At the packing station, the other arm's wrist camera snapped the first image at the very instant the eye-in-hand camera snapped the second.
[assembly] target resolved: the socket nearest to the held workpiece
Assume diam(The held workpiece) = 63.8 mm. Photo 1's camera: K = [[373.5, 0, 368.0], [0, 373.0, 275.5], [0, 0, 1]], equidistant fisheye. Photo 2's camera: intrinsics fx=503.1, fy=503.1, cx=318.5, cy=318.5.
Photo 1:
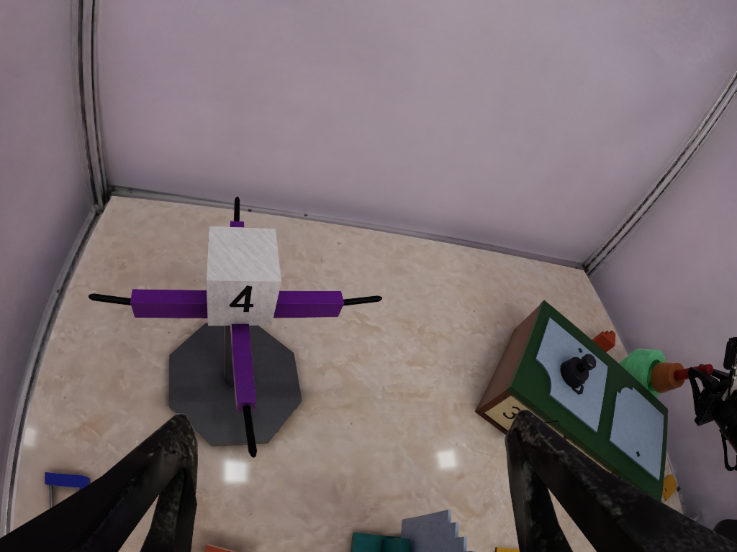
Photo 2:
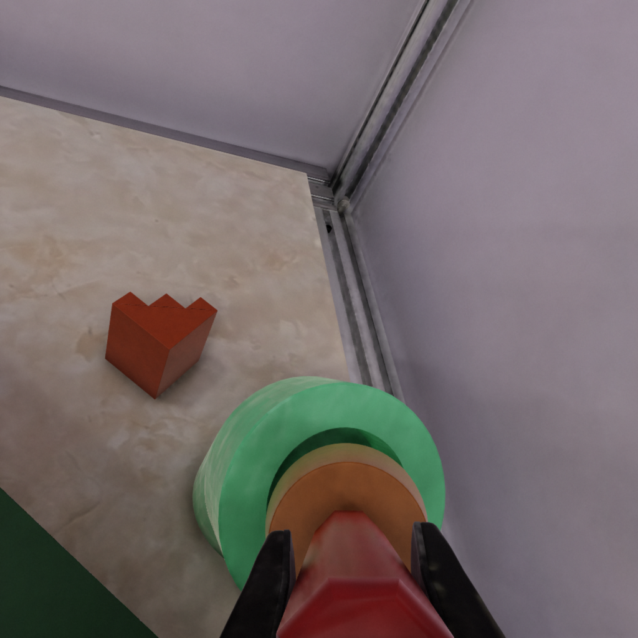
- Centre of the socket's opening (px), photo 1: (654, 375)
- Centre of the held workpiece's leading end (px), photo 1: (662, 377)
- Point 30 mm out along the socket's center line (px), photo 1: (666, 376)
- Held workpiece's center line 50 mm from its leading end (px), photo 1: (676, 375)
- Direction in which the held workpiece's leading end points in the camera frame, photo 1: [0.10, 0.31, 0.94]
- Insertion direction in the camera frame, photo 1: [-0.27, 0.09, 0.96]
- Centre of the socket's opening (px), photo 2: (341, 505)
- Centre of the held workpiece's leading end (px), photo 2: (346, 526)
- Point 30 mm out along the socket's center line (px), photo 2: (370, 528)
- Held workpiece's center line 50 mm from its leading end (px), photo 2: (348, 545)
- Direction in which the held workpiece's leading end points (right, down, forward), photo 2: [0.04, 0.28, 0.96]
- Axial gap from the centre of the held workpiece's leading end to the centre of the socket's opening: 22.6 mm
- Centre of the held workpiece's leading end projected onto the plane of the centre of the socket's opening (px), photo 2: (326, 509)
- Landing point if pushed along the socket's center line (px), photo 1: (653, 376)
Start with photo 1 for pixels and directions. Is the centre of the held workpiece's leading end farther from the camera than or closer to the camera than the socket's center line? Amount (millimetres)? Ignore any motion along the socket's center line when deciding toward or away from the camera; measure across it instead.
Closer, 6.4 mm
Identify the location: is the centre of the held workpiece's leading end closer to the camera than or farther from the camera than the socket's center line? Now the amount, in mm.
Closer, 6.4 mm
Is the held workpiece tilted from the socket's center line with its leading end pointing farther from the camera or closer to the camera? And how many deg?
Farther, 24°
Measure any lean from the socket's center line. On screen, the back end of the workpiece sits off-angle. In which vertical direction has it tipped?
Up
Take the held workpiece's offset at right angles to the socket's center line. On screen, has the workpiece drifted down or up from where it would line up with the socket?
Down
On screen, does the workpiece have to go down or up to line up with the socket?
Up
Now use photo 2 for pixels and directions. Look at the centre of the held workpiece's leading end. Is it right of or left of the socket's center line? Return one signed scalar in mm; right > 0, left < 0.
-6.8
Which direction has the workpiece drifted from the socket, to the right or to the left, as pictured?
It has drifted to the left.
